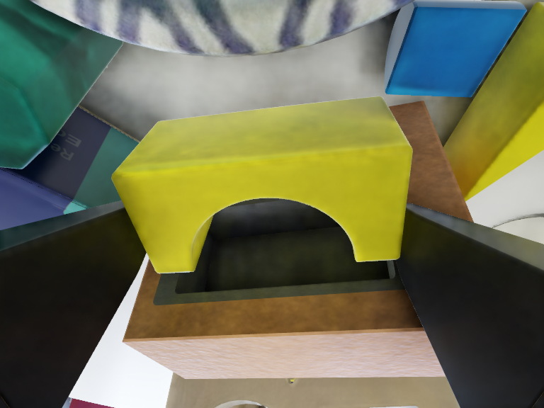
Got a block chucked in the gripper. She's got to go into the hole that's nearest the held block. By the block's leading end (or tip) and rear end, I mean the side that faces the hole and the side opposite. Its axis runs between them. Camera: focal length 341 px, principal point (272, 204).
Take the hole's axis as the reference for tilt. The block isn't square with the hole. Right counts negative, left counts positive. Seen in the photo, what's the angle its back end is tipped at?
-10.0°

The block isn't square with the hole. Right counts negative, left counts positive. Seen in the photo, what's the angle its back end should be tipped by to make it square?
10.0°

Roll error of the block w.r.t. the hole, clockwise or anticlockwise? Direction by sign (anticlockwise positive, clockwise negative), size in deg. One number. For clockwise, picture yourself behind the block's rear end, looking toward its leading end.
2.4

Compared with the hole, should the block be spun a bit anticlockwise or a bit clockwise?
clockwise
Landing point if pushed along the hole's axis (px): (282, 246)
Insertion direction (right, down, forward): [0.25, 0.63, 0.74]

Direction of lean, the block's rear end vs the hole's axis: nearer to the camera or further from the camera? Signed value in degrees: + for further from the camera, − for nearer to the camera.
11.1
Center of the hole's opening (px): (279, 239)

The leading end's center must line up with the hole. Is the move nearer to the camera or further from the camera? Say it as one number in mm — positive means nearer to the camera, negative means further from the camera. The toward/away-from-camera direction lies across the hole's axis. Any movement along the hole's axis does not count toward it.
-2.6

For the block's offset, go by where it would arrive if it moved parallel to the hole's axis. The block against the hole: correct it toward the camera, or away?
away
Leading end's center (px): (276, 230)
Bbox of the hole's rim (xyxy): [174, 187, 397, 294]
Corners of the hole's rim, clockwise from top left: (194, 211), (378, 187), (397, 278), (174, 294)

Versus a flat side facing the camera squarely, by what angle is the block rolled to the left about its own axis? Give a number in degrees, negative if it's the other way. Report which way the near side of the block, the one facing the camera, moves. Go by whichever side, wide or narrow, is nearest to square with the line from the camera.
8.6
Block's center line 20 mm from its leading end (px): (266, 168)
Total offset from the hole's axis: 2.6 mm
